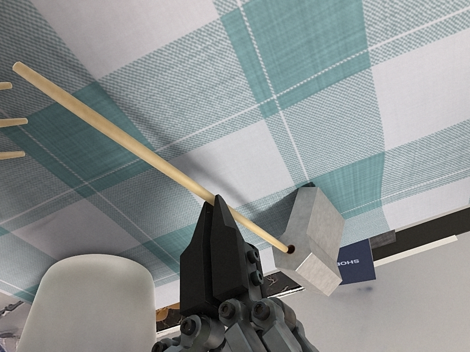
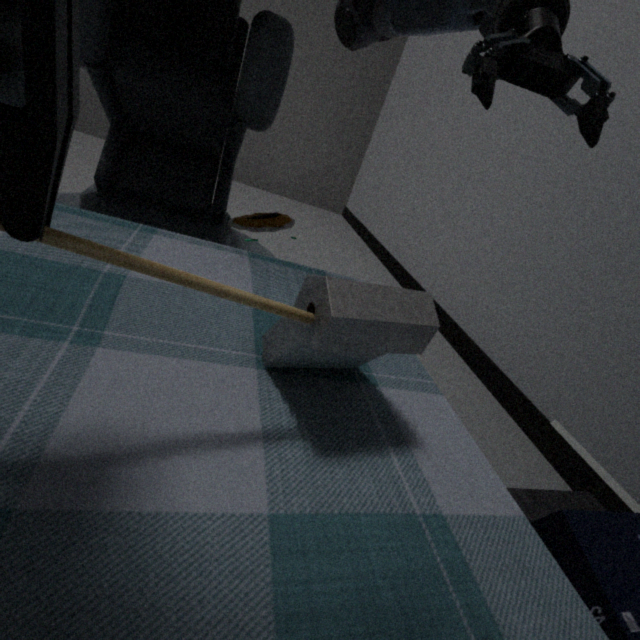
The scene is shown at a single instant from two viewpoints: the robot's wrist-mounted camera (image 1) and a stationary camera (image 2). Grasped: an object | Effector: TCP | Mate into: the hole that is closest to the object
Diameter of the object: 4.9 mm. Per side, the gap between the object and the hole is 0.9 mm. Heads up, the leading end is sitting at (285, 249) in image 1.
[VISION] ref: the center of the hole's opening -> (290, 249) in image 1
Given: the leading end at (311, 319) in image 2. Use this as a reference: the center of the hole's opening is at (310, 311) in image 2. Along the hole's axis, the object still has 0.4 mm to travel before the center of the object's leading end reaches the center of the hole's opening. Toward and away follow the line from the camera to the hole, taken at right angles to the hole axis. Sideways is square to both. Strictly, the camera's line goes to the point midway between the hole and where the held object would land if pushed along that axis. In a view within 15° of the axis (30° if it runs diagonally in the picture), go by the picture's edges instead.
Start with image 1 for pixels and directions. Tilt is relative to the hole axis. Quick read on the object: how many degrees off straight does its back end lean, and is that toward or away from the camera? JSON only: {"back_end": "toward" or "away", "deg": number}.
{"back_end": "toward", "deg": 11}
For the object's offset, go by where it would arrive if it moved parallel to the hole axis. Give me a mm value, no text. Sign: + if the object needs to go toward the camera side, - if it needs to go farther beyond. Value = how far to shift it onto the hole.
3
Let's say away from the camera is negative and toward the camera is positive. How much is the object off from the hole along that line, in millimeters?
-3 mm
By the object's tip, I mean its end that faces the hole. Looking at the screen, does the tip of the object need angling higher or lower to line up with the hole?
Lower
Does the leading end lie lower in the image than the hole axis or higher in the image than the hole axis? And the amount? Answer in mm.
lower, 3 mm
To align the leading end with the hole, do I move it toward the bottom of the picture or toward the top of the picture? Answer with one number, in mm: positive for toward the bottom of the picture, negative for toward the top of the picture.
-3
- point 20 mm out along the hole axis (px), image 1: (277, 238)
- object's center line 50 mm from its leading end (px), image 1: (256, 229)
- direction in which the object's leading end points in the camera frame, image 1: [0.50, 0.44, 0.75]
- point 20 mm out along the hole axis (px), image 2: (267, 306)
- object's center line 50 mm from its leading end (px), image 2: (195, 282)
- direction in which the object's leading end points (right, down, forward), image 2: [0.81, 0.26, 0.53]
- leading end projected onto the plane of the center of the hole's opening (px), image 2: (312, 319)
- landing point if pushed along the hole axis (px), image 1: (285, 249)
